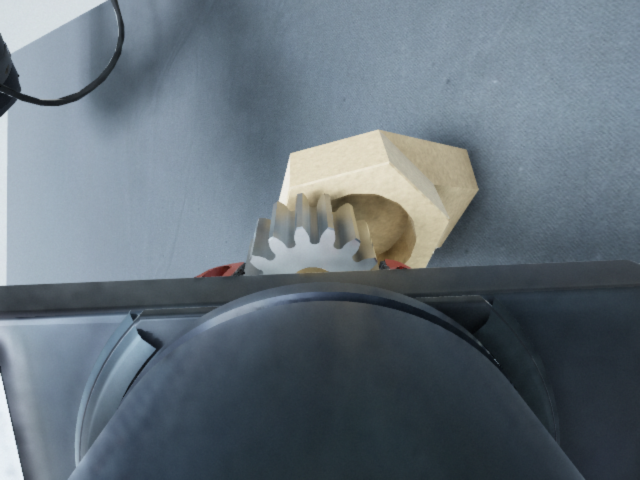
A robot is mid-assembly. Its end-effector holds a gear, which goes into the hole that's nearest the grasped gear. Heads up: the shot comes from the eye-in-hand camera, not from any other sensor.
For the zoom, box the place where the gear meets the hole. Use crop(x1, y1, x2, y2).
crop(130, 40, 450, 360)
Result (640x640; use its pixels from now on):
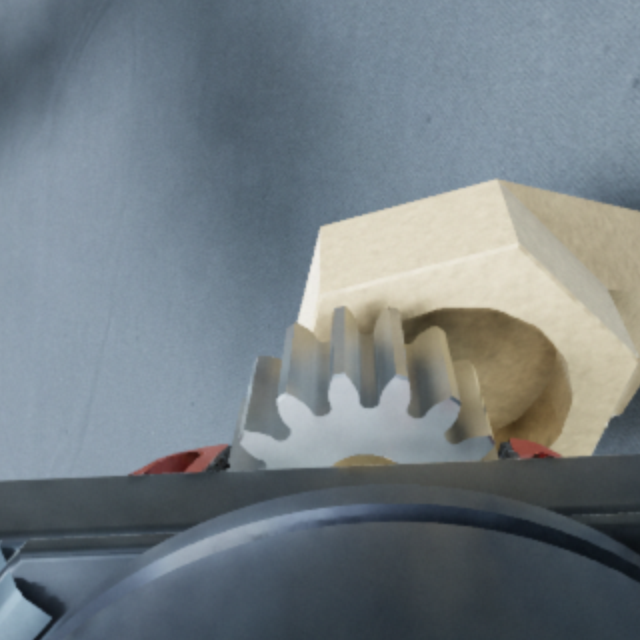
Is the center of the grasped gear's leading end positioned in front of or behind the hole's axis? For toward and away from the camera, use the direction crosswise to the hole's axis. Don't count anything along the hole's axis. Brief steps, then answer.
Leading end at [362, 415], hole at [456, 406]
Gap along the axis ≈ 7.9 mm
Pushed straight in, it lands at [361, 389]
Its miss has a component of 27.3 px toward the viewer
Scale that way ≈ 4.33 px/mm
Offset = 27.3 / 4.33 = 6.3 mm
So: in front
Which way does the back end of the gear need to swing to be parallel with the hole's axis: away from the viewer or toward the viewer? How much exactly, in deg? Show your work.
Leading end at [362, 415]
10 mm back along its center line: [363, 445]
If it were straight, that would be at [364, 453]
The difference has a component of 6.9 px toward the viewer
At about 4.61 px/mm, that's 6.9 / 4.61 = 1.5 mm
Its back end leans asin(1.5 / 10) = 9° that way, so its leading end points away from the viewer
So: away, 9°
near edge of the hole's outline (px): [449, 307]
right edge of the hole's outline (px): [572, 394]
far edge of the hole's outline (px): [461, 491]
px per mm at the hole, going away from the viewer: 4.2
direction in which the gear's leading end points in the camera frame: [-0.03, -0.48, 0.88]
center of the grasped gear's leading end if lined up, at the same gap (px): [460, 433]
